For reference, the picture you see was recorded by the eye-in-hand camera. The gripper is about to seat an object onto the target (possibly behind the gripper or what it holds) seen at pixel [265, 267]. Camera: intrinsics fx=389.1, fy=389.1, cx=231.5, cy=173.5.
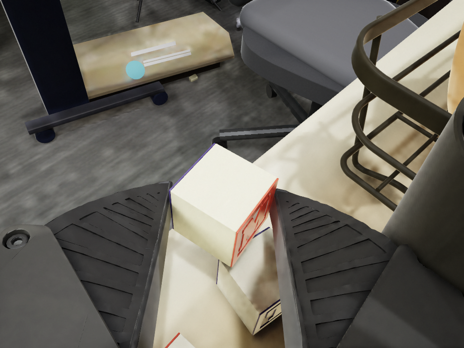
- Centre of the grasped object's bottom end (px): [221, 223]
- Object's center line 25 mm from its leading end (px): [224, 190]
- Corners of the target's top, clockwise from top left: [217, 257], [269, 225], [313, 276], [260, 315]
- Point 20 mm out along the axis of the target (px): [272, 245]
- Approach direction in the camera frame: [-0.07, 0.61, 0.79]
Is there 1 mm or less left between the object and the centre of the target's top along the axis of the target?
No
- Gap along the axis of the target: 11.8 mm
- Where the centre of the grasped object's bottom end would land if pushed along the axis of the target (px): [219, 236]
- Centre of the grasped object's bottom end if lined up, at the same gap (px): [269, 254]
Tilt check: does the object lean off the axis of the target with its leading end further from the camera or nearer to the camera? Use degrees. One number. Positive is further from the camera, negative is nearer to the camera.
+1
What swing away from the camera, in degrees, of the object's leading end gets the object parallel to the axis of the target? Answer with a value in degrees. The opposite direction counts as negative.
-1
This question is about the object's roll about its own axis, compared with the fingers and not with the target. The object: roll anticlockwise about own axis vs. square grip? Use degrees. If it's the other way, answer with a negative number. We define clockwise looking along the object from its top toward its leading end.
-33
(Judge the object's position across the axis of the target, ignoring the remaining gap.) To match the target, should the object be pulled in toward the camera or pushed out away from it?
Pulled in
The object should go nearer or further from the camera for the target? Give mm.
Nearer, 10.4 mm.
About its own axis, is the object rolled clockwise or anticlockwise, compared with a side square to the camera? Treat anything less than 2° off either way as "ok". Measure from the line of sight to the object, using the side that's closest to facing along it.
Clockwise
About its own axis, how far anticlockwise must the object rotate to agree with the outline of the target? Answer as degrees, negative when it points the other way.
-21
